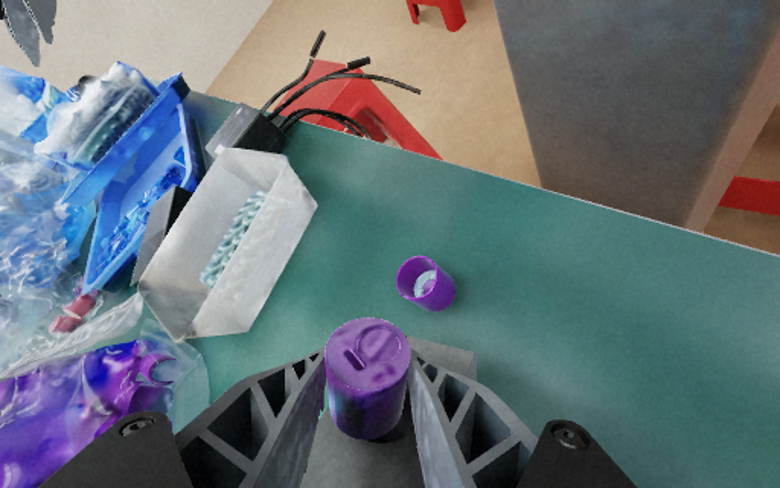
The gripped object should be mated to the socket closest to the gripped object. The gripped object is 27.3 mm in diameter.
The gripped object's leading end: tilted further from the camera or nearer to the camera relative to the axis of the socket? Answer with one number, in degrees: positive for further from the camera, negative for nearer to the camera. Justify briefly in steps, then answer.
Leading end at (366, 400)
30 mm back along its center line: (368, 350)
If it were straight, that would be at (351, 338)
The difference has a component of 13.2 px nearer to the camera
At about 2.08 px/mm, that's 13.2 / 2.08 = 6.3 mm
Its back end leans asin(6.3 / 30) = 12° that way, so its leading end points further from the camera
Answer: 12
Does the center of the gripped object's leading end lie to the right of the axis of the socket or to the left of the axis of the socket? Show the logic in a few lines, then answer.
Leading end at (366, 400), socket at (385, 405)
Gap along the axis ≈ 3.9 mm
Pushed straight in, it lands at (368, 408)
Its miss has a component of 17.6 px to the left
Scale that way ≈ 2.68 px/mm
Offset = 17.6 / 2.68 = 6.6 mm
Answer: left
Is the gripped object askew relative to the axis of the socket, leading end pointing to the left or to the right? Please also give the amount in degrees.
left, 9°
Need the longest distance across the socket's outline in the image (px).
78 px
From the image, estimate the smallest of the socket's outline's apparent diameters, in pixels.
67 px
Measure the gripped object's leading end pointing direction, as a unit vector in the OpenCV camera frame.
[-0.06, 0.82, 0.57]
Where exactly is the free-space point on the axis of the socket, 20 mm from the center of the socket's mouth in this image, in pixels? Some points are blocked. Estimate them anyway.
(377, 365)
